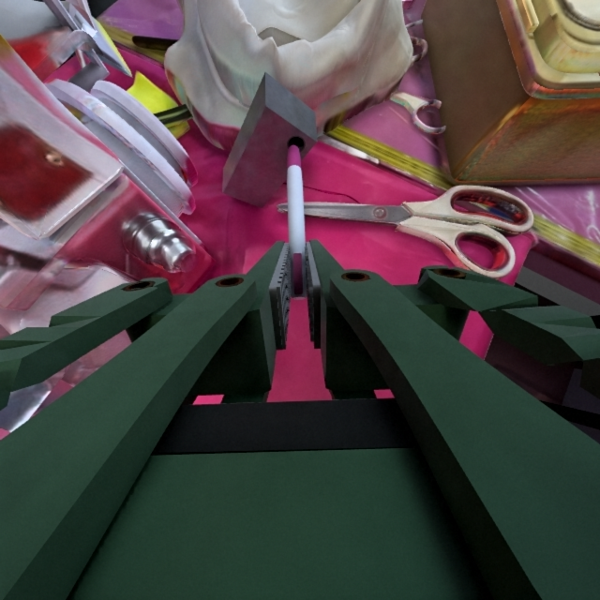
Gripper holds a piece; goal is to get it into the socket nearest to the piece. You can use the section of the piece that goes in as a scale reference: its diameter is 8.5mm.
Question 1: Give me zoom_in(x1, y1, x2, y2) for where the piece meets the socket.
zoom_in(220, 120, 320, 220)
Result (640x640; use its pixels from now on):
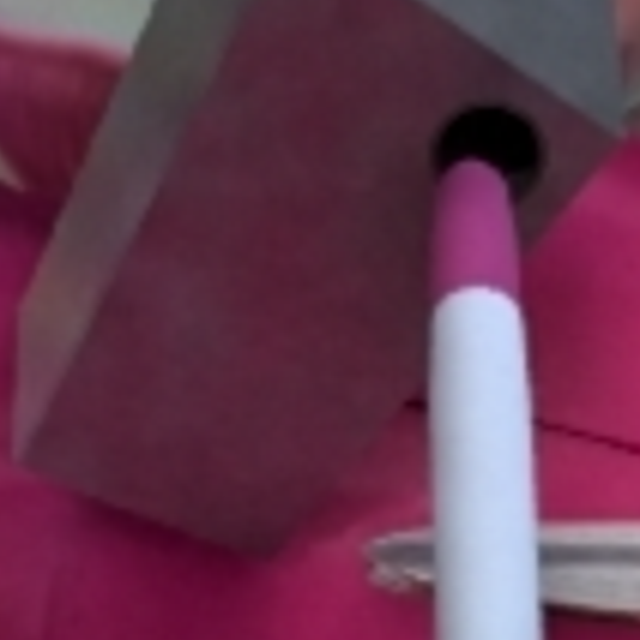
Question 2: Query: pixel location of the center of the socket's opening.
[488, 157]
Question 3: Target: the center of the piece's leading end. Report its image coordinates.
[471, 178]
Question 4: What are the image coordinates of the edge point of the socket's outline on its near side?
[486, 106]
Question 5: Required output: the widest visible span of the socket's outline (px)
105
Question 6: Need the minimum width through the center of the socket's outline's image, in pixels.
97
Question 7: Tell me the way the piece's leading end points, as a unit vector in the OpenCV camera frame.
[-0.04, -0.98, 0.21]
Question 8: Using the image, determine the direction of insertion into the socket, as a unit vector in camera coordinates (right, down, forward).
[-0.04, -0.98, 0.21]
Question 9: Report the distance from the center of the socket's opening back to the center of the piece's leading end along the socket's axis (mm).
2.7
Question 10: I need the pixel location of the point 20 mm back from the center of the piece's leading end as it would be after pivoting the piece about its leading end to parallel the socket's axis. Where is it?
[478, 352]
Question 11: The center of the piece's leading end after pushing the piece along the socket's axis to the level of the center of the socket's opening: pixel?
[470, 156]
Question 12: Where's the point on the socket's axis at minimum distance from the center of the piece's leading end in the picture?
[489, 180]
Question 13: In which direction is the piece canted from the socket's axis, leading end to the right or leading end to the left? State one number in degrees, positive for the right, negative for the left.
+0.2
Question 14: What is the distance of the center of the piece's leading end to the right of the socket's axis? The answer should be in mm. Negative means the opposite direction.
-1.8
